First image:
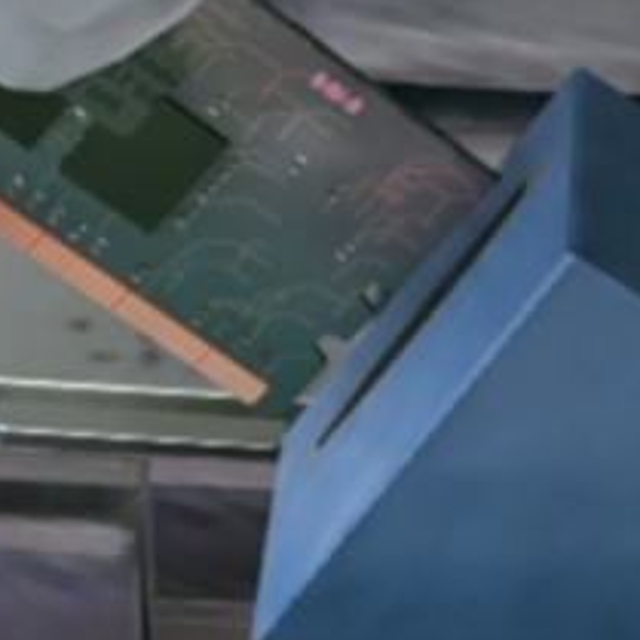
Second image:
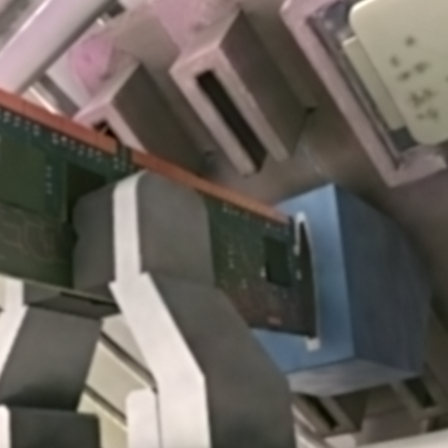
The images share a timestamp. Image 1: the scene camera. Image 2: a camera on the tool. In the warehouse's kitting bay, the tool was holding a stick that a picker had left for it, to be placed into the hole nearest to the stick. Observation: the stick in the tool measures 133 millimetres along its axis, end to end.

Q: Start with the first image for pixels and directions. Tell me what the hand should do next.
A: Tilt the stick's rear end 4° toward the bottom of the picture and 2° to the far side, pivoting on its leading end. Then push it straight in.
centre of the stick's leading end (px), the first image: (385, 301)
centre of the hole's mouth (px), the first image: (418, 320)
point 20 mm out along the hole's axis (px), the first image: (215, 197)
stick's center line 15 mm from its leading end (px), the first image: (240, 199)
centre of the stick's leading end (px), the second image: (299, 275)
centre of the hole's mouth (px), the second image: (306, 278)
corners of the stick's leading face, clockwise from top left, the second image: (289, 218), (293, 217), (310, 335), (305, 336)
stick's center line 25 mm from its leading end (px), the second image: (240, 258)
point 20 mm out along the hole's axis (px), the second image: (261, 259)
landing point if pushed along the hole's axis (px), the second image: (306, 278)
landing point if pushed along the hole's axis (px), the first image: (417, 321)
